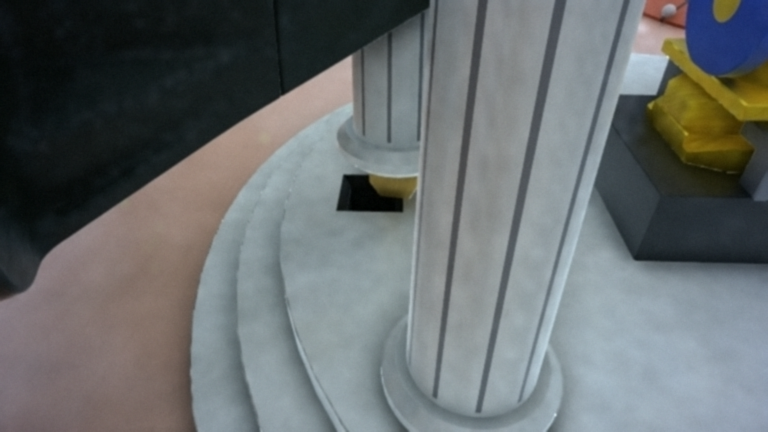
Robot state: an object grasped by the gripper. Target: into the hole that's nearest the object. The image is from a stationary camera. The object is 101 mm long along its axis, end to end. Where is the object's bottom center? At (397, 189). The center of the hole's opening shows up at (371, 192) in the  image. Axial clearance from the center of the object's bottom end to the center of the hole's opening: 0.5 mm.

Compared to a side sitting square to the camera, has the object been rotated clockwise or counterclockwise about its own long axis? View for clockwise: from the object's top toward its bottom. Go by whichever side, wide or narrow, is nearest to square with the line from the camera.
clockwise

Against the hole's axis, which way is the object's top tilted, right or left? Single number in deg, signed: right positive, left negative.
0

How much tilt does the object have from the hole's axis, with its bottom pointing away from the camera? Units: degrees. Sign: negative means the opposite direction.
0

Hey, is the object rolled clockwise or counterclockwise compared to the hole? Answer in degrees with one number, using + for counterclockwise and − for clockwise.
-9

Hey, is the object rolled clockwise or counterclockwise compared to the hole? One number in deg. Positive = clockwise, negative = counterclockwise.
+9

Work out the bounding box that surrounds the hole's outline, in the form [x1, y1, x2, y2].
[338, 175, 401, 211]

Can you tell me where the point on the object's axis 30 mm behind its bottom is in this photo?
(398, 67)

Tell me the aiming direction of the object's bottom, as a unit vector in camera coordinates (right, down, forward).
[0.01, 0.79, 0.61]

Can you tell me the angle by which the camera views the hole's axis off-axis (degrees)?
55°

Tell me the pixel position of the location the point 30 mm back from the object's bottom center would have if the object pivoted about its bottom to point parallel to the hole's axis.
(398, 67)

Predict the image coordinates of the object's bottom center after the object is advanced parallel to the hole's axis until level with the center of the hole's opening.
(397, 191)
